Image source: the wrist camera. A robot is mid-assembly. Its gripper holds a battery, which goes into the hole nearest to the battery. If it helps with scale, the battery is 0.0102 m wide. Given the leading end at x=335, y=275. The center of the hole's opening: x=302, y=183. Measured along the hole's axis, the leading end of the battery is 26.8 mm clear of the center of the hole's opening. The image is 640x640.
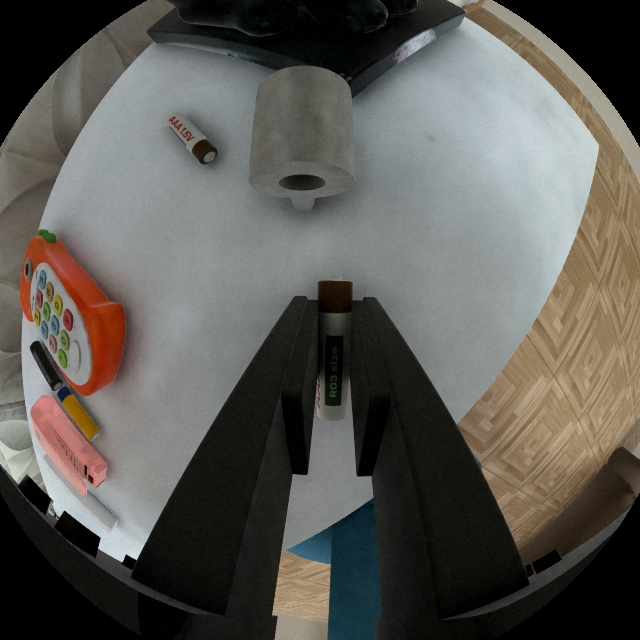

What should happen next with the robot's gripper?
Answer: Shift the battery 9.3 mm left and 2.3 mm toward the camera. Then push it straight in.
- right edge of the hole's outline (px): x=325, y=182
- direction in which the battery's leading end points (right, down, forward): [0.01, -0.98, -0.19]
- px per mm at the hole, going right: 3.5
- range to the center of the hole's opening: 7.4 cm
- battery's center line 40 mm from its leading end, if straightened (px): x=333, y=403
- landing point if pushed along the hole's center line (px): x=334, y=185
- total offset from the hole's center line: 9.6 mm
